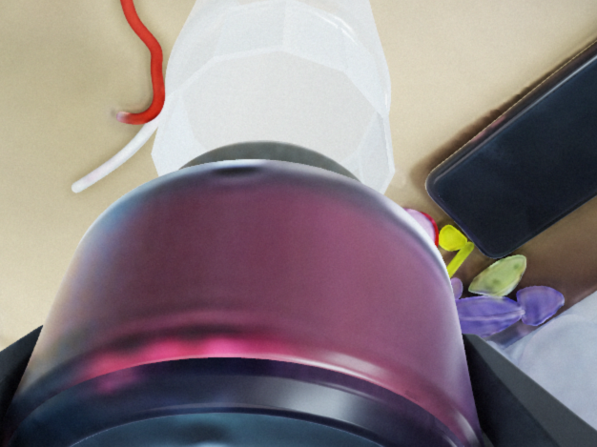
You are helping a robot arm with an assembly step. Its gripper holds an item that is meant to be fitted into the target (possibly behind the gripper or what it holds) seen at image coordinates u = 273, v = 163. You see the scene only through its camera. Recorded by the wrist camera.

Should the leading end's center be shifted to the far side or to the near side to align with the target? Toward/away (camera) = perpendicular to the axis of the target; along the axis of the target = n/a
Far side
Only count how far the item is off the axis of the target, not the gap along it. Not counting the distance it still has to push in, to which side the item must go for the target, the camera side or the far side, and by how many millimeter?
To the far side, 1.9 mm.
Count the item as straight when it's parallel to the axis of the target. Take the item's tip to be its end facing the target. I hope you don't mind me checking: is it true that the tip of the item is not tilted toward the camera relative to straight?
No
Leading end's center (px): (268, 227)
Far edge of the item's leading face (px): (262, 302)
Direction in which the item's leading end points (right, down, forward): [0.02, -0.63, 0.78]
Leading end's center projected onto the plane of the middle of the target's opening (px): (274, 157)
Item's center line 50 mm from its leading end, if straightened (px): (253, 418)
